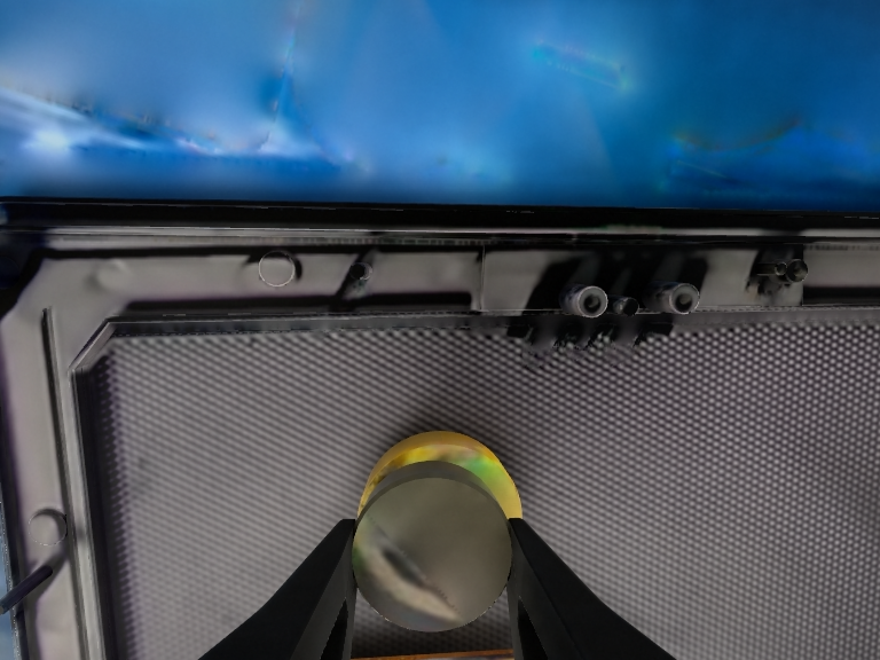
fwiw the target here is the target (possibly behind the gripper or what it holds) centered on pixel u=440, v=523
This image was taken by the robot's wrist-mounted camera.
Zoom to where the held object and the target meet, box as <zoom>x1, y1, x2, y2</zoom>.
<zoom>230, 270, 620, 660</zoom>
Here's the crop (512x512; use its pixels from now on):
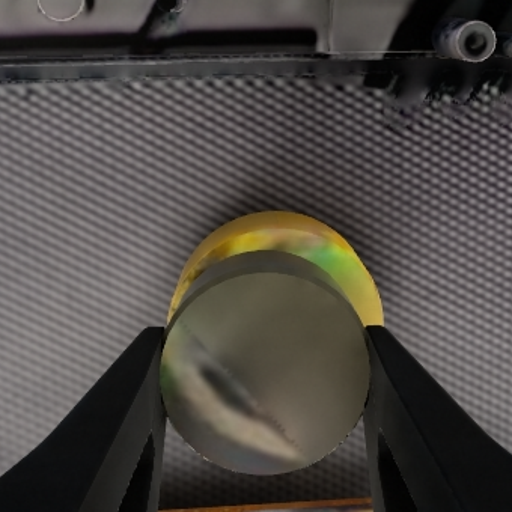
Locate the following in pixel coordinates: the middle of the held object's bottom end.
(264,342)
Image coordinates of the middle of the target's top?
(276,332)
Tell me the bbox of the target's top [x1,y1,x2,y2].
[165, 226, 385, 434]
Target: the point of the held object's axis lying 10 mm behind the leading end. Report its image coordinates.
(265,374)
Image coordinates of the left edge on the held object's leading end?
(169,353)
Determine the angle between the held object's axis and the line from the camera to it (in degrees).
26
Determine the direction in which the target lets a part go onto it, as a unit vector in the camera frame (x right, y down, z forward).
[-0.06, -0.12, 0.99]
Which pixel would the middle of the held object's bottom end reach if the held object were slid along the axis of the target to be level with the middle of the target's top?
(262,314)
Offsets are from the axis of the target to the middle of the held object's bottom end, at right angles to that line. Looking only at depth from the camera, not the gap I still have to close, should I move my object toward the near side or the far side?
Toward the far side.
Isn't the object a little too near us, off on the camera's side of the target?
Yes
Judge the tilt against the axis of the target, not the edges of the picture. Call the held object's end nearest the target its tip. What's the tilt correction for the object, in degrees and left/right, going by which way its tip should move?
2° left
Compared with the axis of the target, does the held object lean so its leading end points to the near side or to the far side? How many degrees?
3 deg to the far side
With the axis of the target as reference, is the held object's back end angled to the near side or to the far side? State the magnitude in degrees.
3 deg to the near side
